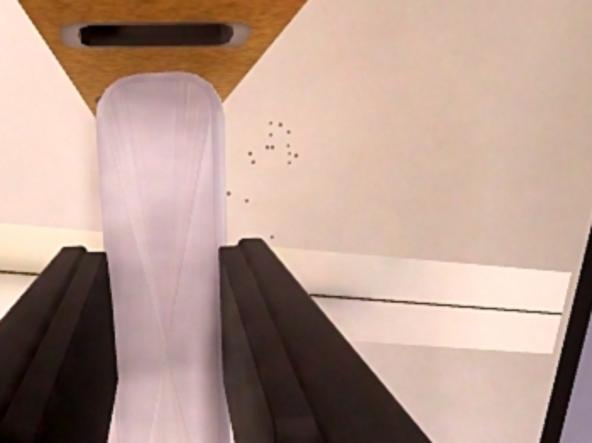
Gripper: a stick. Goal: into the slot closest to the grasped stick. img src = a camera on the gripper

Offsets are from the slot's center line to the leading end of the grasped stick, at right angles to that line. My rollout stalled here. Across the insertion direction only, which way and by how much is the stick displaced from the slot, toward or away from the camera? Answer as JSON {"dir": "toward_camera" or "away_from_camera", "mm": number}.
{"dir": "away_from_camera", "mm": 5}
